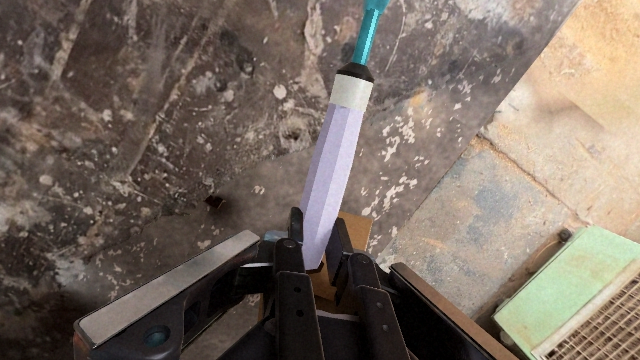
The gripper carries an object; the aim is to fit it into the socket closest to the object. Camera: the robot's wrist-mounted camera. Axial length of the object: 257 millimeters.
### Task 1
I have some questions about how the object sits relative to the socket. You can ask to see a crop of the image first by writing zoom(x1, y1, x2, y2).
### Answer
zoom(190, 120, 380, 310)
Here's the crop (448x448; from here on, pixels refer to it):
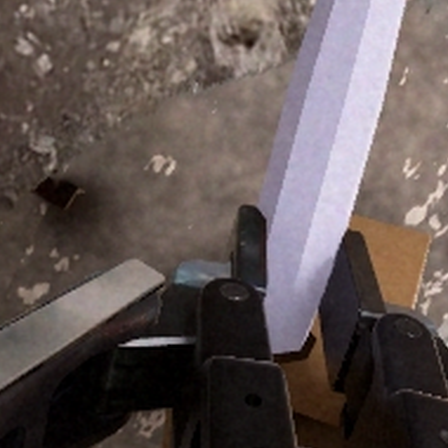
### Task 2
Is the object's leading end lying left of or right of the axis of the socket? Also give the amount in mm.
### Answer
0.4 mm left
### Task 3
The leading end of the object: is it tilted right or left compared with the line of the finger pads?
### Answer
right
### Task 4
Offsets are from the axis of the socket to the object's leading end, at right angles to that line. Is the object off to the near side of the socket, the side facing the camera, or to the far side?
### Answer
near
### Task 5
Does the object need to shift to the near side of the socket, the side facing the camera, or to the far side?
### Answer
far
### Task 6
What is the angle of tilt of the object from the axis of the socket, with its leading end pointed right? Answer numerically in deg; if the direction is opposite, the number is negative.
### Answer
-5
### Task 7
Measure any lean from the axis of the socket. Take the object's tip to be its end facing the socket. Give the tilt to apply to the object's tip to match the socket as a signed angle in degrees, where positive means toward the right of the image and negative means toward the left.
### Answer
+5°
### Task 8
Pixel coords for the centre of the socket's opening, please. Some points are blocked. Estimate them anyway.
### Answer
(272, 336)
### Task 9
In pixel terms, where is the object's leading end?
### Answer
(272, 329)
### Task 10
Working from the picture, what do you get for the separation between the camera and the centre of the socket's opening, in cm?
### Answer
17.8 cm
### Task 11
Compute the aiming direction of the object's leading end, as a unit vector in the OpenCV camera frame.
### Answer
[-0.24, 0.92, 0.29]
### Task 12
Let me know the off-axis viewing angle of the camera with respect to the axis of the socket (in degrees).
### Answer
55
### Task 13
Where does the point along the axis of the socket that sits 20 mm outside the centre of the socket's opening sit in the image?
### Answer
(283, 272)
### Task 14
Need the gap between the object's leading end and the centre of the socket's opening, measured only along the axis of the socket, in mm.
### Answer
4.5
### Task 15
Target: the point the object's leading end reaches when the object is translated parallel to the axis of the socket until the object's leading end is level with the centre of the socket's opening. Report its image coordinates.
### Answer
(270, 343)
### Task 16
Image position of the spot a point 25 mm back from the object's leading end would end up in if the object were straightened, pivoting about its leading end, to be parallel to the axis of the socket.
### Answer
(285, 246)
